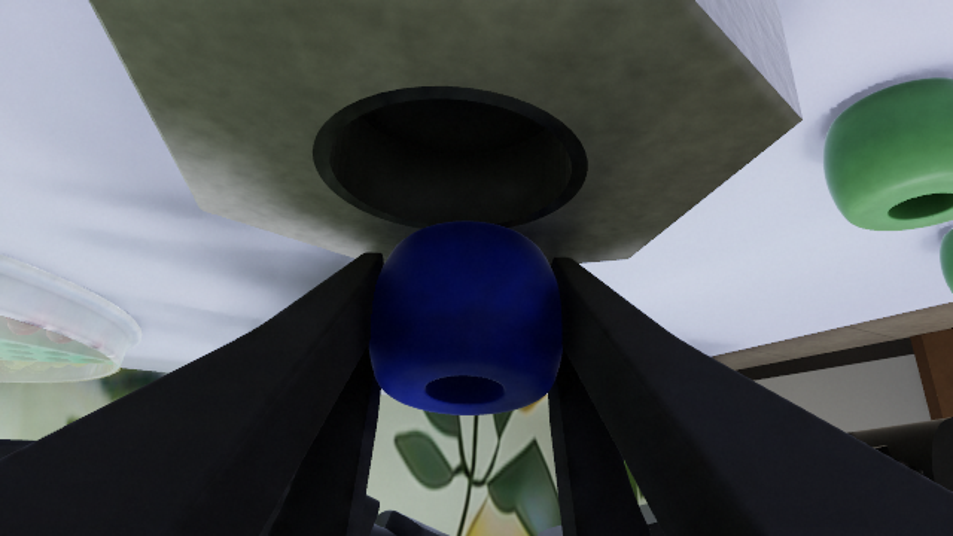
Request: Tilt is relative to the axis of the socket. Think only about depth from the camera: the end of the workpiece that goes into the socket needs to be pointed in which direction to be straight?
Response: Toward the camera

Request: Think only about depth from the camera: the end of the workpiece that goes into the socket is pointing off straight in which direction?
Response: Away from the camera

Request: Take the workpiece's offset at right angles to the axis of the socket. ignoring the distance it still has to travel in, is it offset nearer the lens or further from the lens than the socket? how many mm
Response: further from the lens, 20.7 mm

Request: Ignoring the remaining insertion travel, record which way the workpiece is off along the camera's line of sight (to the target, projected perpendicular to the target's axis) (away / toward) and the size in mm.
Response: Away, 20.7 mm

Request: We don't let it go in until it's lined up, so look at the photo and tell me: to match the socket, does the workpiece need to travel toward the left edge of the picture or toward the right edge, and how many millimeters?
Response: Toward the left edge, 2.9 mm
